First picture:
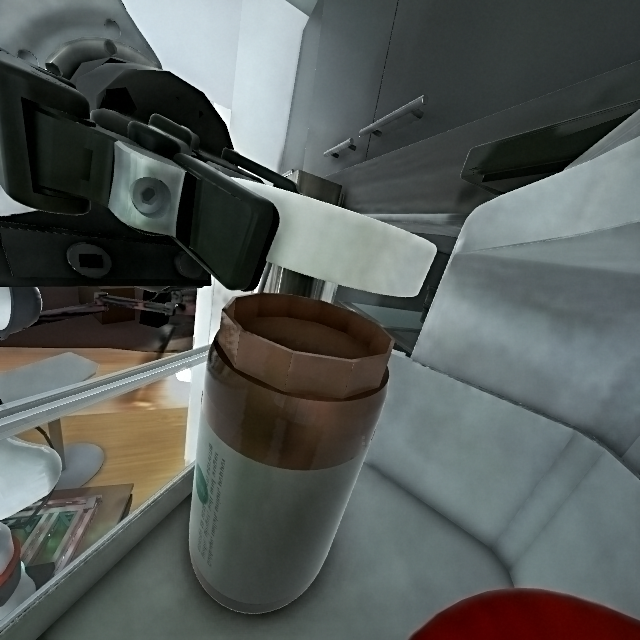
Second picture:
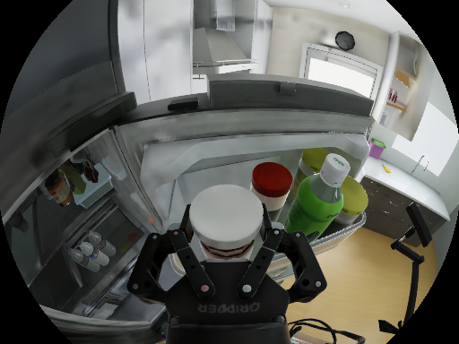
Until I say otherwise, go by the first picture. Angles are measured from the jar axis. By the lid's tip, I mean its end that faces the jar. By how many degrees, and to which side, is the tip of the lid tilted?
3° to the left
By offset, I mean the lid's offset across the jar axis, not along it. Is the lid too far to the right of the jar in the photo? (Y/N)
N
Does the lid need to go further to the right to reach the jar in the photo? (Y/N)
Y
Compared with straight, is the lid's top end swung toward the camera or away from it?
The top end is swung toward the camera.
